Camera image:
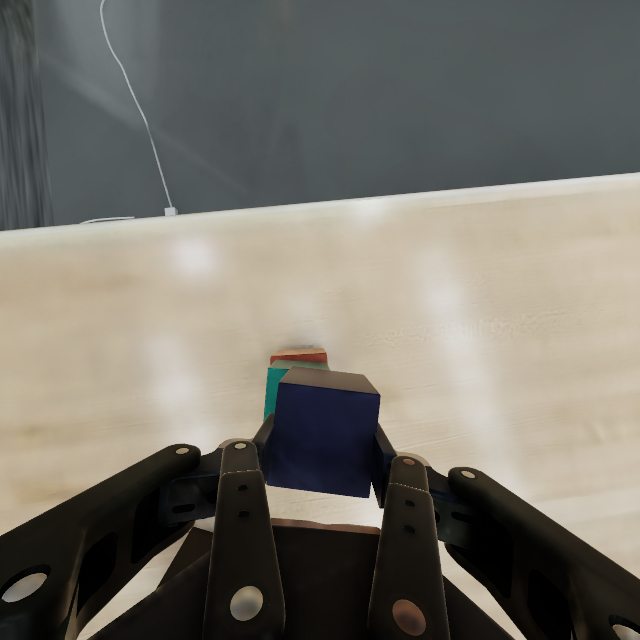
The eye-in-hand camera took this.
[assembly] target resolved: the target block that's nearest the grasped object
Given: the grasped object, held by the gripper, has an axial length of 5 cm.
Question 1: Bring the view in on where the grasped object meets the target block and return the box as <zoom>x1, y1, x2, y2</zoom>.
<zoom>190, 340, 420, 570</zoom>
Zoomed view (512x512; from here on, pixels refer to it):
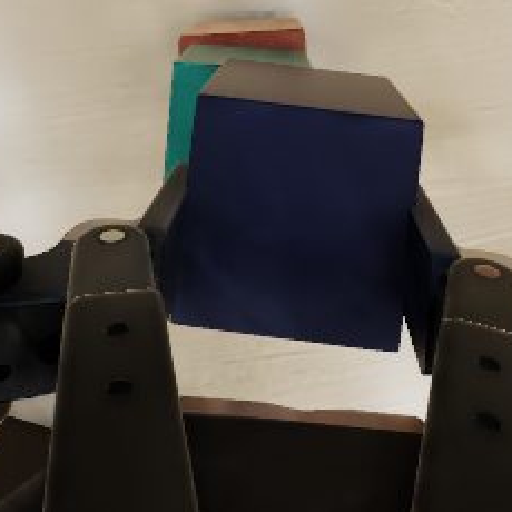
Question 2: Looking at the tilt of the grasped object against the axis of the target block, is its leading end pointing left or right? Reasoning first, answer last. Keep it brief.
Leading end at (297, 148)
50 mm back along its center line: (298, 222)
If it were straight, that would be at (312, 221)
The difference has a component of 14.0 px left
At about 4.68 px/mm, that's 14.0 / 4.68 = 3.0 mm
Its back end leans asin(3.0 / 50) = 3° that way, so its leading end points right
Final answer: right
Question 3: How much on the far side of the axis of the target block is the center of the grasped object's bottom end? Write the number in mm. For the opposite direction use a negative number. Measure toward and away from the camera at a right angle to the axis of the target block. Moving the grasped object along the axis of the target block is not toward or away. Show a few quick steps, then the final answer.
Leading end at (297, 148), target block at (241, 138)
Gap along the axis ≈ 4.0 mm
Pushed straight on, it lands at (296, 144)
Its miss has a component of 8.6 px away from the camera
Scale that way ≈ 3.27 px/mm
Offset = 8.6 / 3.27 = 2.6 mm
Final answer: +2.6
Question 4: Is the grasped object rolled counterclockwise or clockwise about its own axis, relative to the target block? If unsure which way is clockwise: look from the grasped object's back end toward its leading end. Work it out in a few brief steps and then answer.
Across its leading end, its midline runs from (216, 138) to (378, 158)
Matched to the target block, that would run from (215, 142) to (379, 154)
So it's rolled about 3° clockwise
Final answer: clockwise
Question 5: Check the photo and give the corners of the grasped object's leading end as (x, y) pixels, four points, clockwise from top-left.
(226, 57), (388, 76), (369, 240), (206, 220)
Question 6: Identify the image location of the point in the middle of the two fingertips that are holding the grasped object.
(294, 209)
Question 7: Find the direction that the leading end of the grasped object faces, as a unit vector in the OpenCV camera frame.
[0.01, 0.03, 1.00]
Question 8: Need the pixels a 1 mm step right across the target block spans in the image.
3.3
